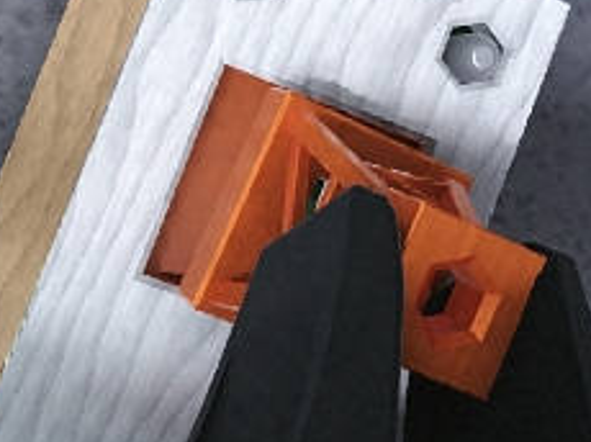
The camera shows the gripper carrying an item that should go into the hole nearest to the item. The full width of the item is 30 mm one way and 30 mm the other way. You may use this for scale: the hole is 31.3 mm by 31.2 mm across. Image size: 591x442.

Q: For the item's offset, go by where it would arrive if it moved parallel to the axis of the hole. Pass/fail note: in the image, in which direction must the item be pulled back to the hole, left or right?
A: Left
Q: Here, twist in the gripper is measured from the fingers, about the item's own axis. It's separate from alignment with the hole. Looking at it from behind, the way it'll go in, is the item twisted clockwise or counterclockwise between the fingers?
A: clockwise
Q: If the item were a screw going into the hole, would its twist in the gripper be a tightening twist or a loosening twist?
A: It would be a tightening twist of 1.7 degrees.
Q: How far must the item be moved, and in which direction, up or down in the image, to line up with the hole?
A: 2.5 mm up
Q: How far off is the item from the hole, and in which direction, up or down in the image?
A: 2.5 mm down
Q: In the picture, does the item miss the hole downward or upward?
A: It misses downward in the picture.
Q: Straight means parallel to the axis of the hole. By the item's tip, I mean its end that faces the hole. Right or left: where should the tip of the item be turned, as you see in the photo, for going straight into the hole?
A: right
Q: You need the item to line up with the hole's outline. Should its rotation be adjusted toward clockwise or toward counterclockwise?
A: It should be adjusted toward counterclockwise.
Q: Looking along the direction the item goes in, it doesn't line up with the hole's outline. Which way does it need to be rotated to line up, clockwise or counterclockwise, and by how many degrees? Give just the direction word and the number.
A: counterclockwise 3.0
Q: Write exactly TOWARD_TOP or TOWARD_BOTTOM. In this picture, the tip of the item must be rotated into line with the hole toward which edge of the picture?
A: TOWARD_BOTTOM
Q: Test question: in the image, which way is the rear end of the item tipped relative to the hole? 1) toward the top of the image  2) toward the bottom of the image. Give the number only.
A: 2
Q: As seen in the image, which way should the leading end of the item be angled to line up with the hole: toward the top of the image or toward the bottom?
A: bottom
